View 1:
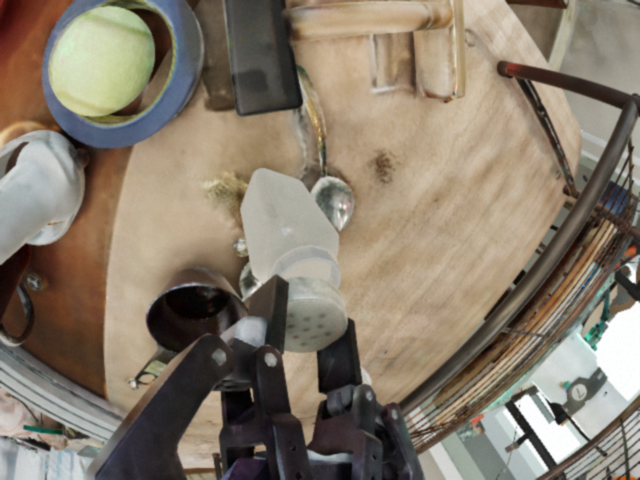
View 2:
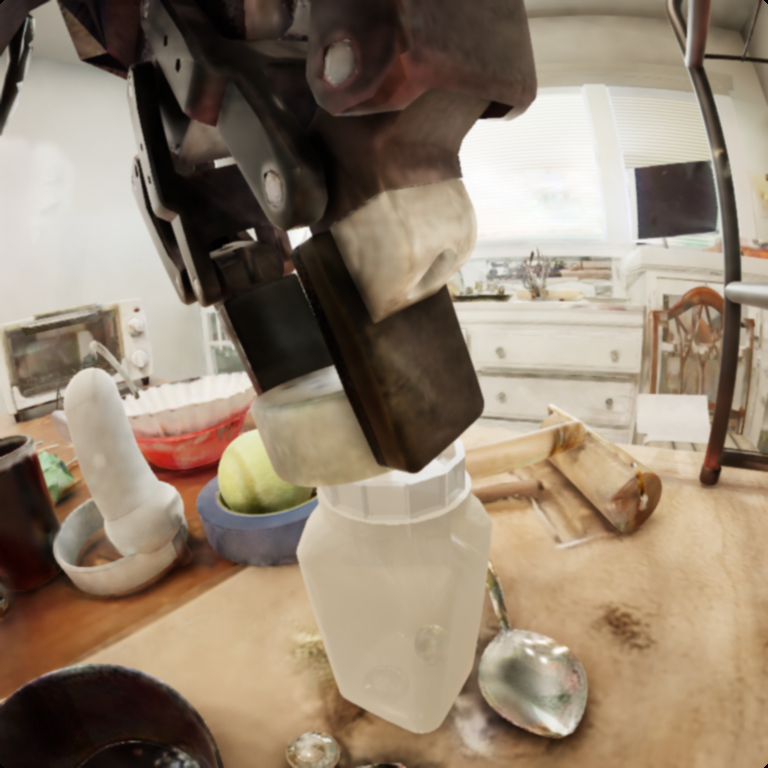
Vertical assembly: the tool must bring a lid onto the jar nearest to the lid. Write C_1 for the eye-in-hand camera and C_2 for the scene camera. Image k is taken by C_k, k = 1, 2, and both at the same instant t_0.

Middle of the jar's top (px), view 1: [308, 285]
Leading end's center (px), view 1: [303, 305]
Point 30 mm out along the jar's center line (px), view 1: [328, 330]
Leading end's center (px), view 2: [364, 442]
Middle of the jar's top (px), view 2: [391, 449]
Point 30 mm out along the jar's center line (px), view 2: [381, 322]
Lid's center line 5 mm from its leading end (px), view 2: [357, 420]
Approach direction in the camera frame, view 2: [0.07, 0.97, 0.24]
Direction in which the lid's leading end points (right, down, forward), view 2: [0.28, 0.94, 0.20]
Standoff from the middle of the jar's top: 5.4 mm
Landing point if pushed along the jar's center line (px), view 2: [366, 464]
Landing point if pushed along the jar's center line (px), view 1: [300, 298]
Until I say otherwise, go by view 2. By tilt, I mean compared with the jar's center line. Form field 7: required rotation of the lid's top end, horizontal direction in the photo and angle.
Right, 12.0°
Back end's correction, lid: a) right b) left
a
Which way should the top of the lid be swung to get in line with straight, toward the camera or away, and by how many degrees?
Toward the camera, 2.7°
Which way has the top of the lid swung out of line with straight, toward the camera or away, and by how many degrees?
Away from the camera, 2.7°
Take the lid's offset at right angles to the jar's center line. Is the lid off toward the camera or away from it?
toward
